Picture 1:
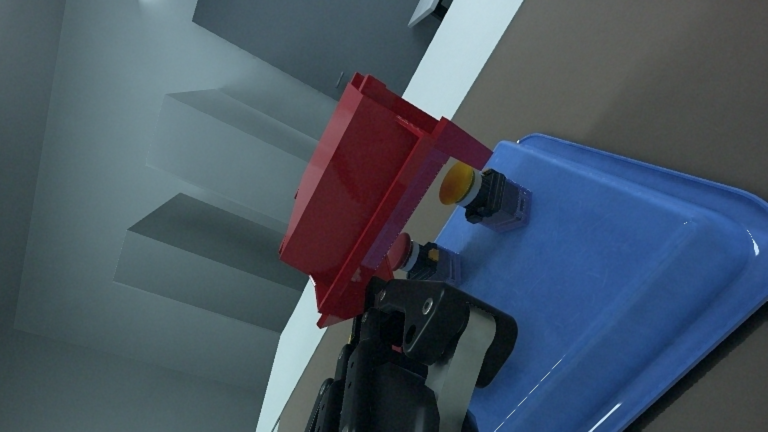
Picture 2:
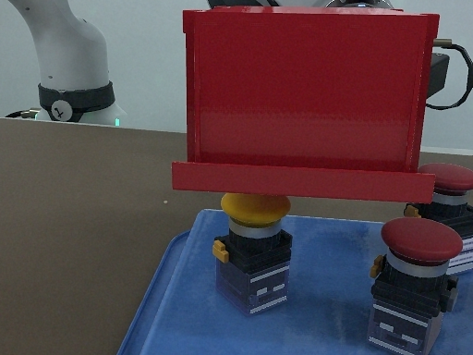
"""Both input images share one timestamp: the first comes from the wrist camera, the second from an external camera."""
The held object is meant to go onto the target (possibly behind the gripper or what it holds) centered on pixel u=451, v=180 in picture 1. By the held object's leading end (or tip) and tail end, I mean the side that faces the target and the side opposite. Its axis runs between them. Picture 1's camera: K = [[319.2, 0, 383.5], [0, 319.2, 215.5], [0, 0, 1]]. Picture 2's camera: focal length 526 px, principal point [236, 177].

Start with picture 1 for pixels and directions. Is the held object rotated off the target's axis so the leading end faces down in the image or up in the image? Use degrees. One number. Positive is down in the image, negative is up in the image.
1
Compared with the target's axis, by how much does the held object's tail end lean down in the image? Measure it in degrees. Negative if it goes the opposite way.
-1
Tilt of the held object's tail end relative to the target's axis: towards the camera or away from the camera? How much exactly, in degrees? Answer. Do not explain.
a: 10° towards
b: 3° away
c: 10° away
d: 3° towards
d
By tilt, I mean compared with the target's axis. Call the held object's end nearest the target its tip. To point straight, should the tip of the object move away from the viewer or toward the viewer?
toward
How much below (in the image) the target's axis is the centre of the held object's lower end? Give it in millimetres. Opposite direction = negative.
23.4
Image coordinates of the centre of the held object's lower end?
[410, 193]
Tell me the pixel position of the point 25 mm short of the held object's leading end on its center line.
[383, 179]
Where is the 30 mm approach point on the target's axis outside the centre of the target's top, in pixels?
[419, 163]
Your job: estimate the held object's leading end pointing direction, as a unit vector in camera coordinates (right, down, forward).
[0.86, 0.40, 0.33]
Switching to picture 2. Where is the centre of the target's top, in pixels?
[256, 197]
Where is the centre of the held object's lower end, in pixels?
[299, 151]
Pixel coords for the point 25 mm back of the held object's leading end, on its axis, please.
[302, 107]
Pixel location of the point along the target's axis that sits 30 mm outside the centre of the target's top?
[258, 147]
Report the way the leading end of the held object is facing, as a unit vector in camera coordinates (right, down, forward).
[-0.01, 0.95, 0.33]
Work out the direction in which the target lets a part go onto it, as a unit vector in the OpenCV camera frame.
[-0.03, 0.93, 0.37]
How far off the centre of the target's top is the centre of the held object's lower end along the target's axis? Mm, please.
26.6 mm
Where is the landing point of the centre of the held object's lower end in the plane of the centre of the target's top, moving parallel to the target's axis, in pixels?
[296, 195]
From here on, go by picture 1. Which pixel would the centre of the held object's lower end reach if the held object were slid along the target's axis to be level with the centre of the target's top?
[438, 207]
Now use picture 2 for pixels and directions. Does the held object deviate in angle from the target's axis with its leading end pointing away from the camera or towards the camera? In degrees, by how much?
3° towards
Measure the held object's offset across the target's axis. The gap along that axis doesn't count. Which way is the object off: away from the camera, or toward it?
away
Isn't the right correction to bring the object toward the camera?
Yes
